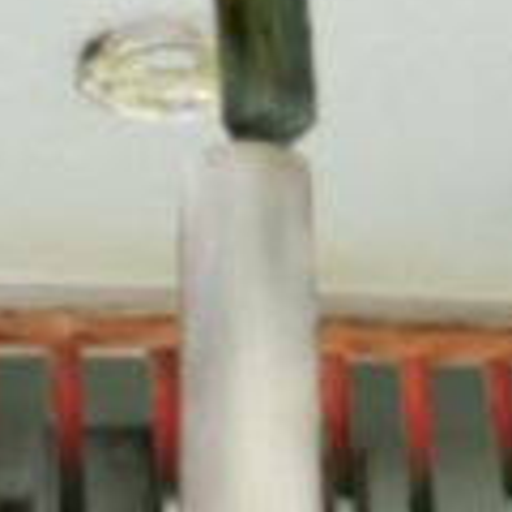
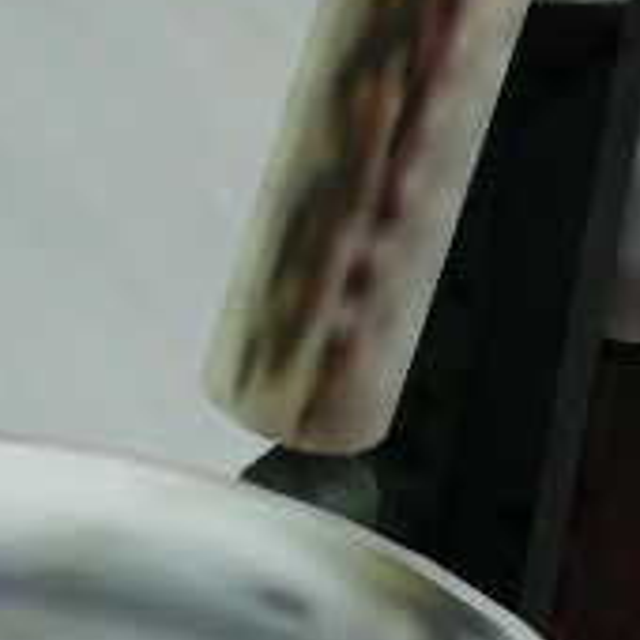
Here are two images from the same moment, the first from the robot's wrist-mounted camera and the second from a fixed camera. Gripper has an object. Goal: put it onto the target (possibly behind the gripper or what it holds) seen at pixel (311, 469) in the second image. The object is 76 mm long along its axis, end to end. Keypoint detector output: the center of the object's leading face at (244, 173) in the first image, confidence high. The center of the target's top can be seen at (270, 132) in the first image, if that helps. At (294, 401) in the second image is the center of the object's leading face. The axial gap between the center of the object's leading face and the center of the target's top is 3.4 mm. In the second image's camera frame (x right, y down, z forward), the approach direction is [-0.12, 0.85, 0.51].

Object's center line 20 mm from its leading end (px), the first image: (248, 376)
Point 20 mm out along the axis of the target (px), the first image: (277, 342)
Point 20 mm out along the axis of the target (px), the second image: (354, 191)
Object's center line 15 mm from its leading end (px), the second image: (359, 197)
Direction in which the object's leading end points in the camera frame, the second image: [-0.25, 0.83, 0.50]
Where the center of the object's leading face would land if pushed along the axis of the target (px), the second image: (287, 446)
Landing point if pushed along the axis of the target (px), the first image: (243, 140)
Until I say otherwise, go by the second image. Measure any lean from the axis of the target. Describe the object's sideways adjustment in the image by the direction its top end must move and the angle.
Left, 8°
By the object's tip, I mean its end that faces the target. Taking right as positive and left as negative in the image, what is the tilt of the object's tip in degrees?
-8°
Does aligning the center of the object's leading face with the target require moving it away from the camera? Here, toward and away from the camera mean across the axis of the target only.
No
